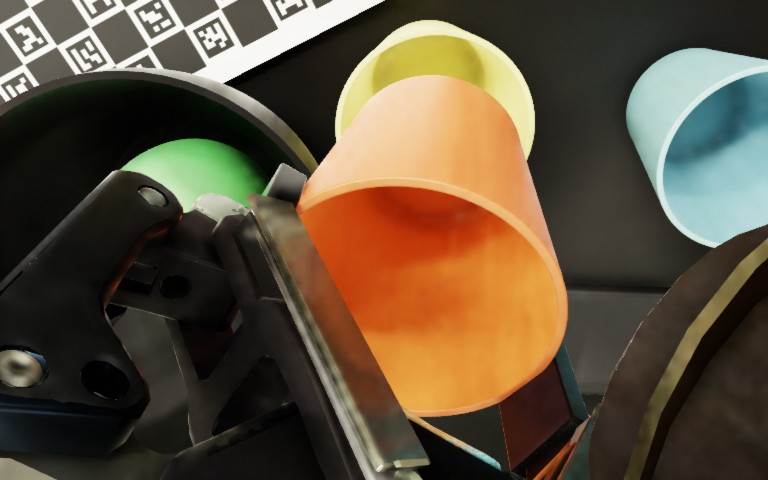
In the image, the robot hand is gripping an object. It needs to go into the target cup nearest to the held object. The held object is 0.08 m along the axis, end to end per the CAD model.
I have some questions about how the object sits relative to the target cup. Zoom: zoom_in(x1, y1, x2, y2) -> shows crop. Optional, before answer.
zoom_in(220, 0, 680, 460)
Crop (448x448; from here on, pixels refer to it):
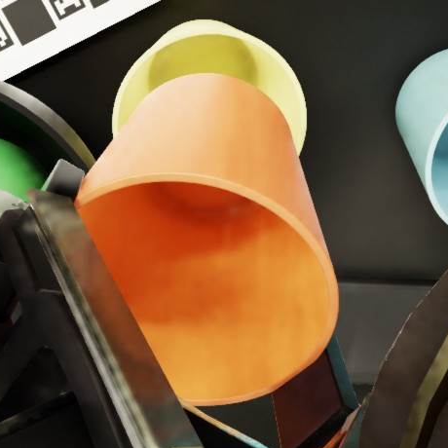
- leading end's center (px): (208, 149)
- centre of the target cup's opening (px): (209, 127)
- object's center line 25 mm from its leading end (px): (201, 188)
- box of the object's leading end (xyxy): [127, 71, 292, 217]
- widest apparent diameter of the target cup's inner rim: 183 px
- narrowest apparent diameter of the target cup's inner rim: 174 px
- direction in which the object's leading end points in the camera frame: [0.14, -0.59, 0.80]
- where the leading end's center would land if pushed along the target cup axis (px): (204, 116)
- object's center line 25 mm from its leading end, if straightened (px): (211, 176)
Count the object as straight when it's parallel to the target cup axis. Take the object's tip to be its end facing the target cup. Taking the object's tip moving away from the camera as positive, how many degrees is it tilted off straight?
-8°
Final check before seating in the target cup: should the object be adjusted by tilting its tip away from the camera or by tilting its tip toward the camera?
It should be adjusted by tilting its tip 8° away from the camera.
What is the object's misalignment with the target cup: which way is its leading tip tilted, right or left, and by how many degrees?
Right, 9 degrees
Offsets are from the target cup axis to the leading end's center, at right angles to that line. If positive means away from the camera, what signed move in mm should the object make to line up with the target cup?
+4.8 mm
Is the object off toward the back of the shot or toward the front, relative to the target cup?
Toward the front
